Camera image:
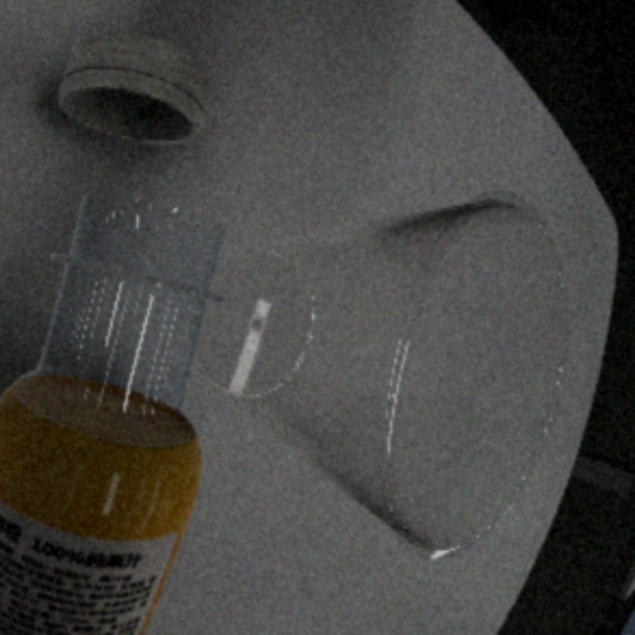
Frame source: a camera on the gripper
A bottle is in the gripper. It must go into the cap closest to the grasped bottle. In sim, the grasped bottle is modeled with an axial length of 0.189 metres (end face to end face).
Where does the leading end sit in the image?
[155, 211]
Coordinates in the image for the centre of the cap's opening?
[128, 116]
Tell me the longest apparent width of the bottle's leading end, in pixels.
147 px
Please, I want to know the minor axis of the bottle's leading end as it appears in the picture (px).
17 px
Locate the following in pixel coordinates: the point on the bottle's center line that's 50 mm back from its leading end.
[100, 425]
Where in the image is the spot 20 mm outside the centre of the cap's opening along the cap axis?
[111, 187]
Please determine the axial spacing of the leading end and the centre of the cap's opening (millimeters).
26.7 mm
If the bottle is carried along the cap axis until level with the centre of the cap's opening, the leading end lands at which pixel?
[180, 102]
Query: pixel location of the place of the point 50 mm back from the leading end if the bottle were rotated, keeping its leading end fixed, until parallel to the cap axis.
[102, 431]
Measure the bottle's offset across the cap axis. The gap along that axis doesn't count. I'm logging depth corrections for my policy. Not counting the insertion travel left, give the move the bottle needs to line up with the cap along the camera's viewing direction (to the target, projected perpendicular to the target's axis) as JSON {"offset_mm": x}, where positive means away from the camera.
{"offset_mm": 17.1}
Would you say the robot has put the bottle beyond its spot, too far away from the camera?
No
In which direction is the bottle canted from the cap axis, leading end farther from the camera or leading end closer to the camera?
Closer
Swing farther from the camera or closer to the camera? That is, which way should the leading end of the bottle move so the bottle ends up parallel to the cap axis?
Farther
